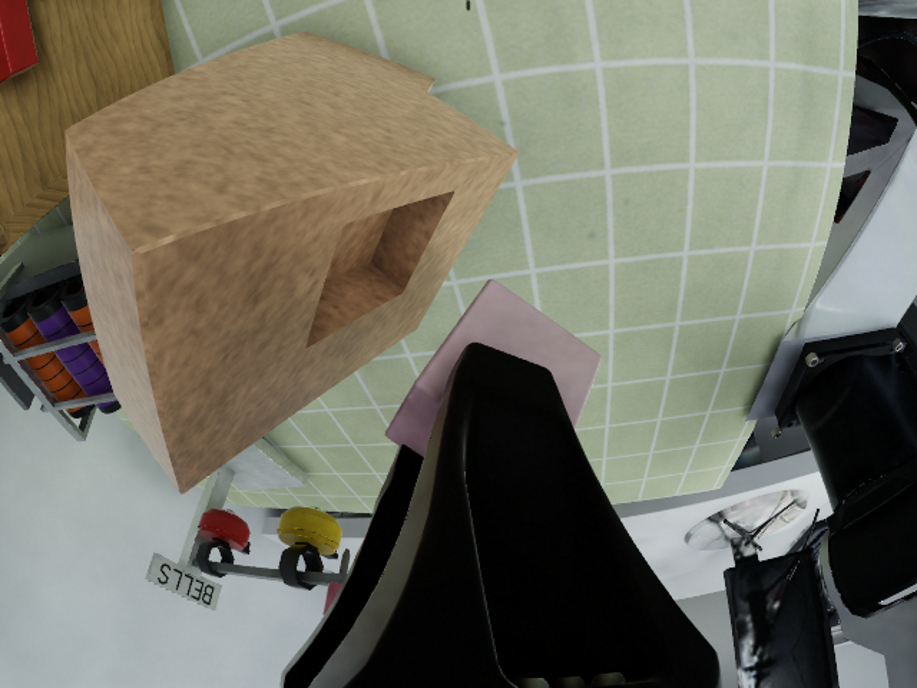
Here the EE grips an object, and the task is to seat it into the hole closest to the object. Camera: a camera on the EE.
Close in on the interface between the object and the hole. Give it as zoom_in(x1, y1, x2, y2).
zoom_in(240, 100, 680, 540)
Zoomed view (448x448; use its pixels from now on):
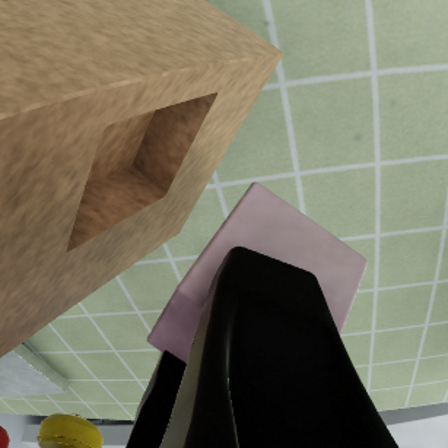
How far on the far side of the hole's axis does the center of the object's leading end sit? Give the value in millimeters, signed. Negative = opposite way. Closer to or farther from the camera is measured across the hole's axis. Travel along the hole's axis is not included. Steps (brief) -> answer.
Leading end at (197, 263), hole at (142, 169)
Gap along the axis ≈ 24.5 mm
Pushed straight in, it lands at (126, 198)
Its miss has a component of 7.9 px to the far side
Scale that way ≈ 1.52 px/mm
Offset = 7.9 / 1.52 = 5.2 mm
=> +5.2
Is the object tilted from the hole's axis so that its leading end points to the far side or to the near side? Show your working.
If it were straight, the object would be seen about 81° from end-on
It's seen about 88° from end-on
Its tail end leans 88 - 81 = 7° to the far side, so its leading end points to the near side
=> Near side
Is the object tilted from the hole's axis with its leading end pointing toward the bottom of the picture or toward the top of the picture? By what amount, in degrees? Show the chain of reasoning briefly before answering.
Leading end at (197, 263)
10 mm back along its center line: (231, 287)
If it were straight, that would be at (228, 291)
The difference has a component of 5.5 px toward the top of the picture
At about 4.2 px/mm, that's 5.5 / 4.2 = 1.3 mm
Its tail end leans asin(1.3 / 10) = 7° that way, so its leading end points toward the bottom of the picture
=> Down, 7°
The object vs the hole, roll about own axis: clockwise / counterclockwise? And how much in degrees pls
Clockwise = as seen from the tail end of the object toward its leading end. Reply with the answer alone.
Counterclockwise, 13°
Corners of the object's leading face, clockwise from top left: (255, 178), (210, 248), (144, 341), (176, 287)
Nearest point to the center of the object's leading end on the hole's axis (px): (217, 235)
